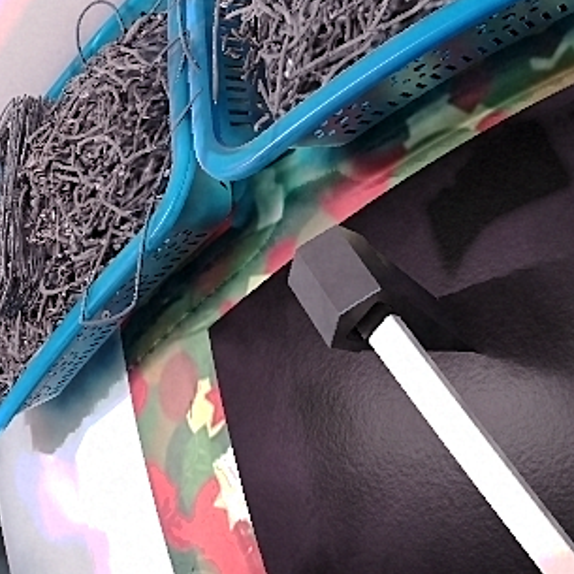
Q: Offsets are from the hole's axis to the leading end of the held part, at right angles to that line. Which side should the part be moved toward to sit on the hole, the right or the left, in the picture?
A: left
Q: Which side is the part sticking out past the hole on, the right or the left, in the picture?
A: right
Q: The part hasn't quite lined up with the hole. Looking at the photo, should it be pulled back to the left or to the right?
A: It should be pulled back to the left.
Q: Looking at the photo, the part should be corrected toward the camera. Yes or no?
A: No
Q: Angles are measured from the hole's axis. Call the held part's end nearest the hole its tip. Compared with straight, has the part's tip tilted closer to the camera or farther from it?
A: Closer to the camera.
